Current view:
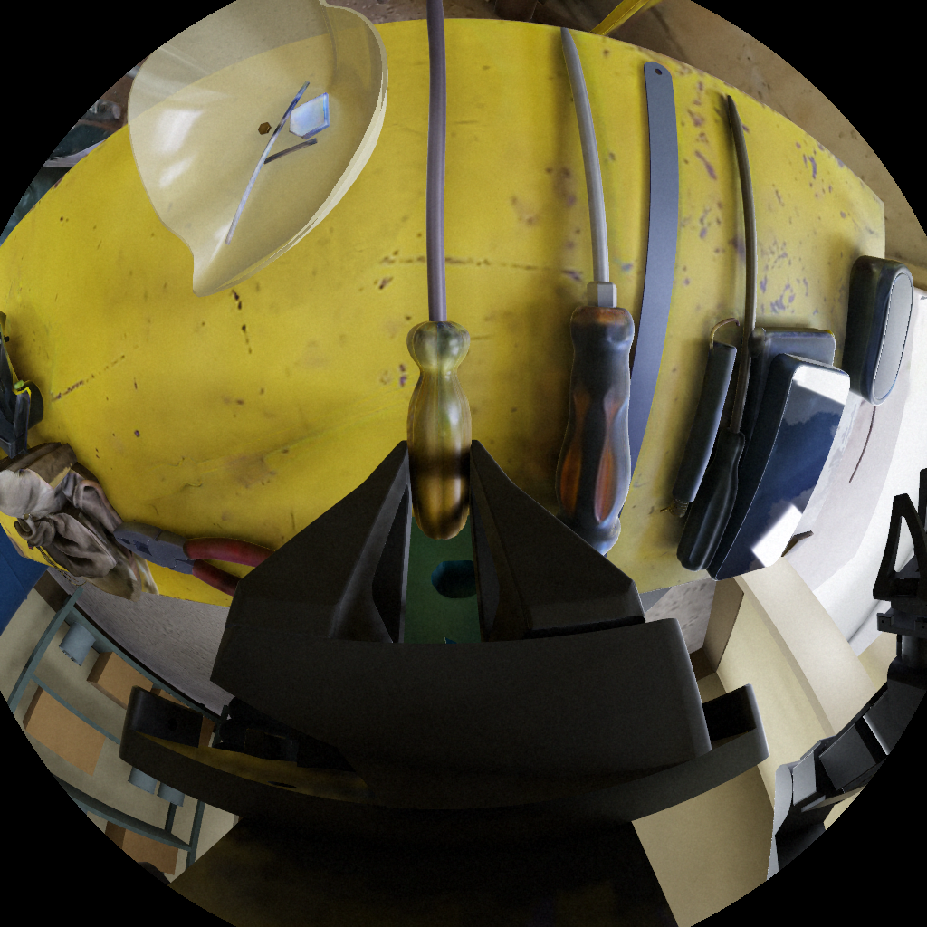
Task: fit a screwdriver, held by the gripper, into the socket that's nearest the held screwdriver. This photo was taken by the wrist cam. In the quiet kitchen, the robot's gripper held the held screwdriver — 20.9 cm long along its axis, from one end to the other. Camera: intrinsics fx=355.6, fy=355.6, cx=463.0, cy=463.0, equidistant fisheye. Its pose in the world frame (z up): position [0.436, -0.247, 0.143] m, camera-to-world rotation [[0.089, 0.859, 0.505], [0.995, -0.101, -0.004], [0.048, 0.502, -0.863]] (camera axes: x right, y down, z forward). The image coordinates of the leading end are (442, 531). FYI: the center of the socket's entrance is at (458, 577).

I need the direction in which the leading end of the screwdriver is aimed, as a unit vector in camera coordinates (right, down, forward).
[0.01, 0.90, 0.44]
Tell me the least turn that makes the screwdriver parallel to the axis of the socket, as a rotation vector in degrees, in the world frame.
[0, 4, 0]
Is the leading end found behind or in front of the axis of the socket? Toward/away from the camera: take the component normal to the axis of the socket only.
in front
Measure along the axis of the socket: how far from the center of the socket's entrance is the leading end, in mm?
29.0 mm
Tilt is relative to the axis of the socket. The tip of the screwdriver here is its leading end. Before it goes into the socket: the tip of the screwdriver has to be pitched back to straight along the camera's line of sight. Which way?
Away from the lens
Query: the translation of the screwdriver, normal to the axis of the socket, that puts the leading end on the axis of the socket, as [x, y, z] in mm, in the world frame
[0.4, 5.4, -3.1]
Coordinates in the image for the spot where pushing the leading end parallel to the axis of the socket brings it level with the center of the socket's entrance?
(445, 583)
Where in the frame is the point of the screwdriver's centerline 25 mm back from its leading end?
(439, 469)
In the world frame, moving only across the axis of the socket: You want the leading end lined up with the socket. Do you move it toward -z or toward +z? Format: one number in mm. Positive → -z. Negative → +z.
+3.1
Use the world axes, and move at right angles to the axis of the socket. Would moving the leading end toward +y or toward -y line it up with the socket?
+y
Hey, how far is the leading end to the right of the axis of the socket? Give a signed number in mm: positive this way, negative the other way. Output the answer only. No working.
-5.5
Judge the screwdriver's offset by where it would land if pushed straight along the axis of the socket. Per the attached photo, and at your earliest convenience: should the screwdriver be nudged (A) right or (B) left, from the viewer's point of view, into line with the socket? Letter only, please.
A
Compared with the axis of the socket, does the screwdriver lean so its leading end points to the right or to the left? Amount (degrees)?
0 degrees
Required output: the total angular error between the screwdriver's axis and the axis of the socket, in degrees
4 degrees
